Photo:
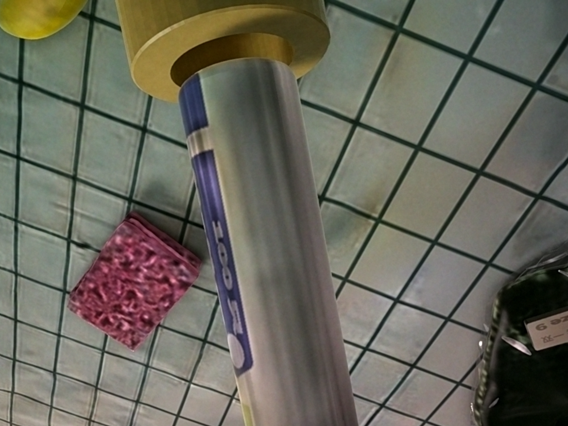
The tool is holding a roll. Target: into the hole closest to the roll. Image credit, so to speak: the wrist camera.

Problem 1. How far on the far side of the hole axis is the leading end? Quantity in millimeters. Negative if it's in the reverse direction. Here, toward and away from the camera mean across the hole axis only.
-9.3
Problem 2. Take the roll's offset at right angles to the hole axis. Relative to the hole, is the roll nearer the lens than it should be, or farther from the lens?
Nearer
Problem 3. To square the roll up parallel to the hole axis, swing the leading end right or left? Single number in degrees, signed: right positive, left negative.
-0.5
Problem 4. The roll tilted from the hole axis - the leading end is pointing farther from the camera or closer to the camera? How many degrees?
0.8° closer
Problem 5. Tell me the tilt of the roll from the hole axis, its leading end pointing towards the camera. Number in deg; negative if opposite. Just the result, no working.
0.8
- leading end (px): (235,81)
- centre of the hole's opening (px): (233,67)
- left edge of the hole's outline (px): (172,80)
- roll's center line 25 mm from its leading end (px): (250,158)
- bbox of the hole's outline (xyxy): [170, 33, 294, 93]
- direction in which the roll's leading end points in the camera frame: [-0.19, -0.98, -0.06]
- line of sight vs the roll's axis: 69.5°
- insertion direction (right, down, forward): [-0.20, -0.98, -0.05]
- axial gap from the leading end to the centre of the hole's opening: 8.3 mm
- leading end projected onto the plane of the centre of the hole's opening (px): (230,55)
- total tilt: 1.0°
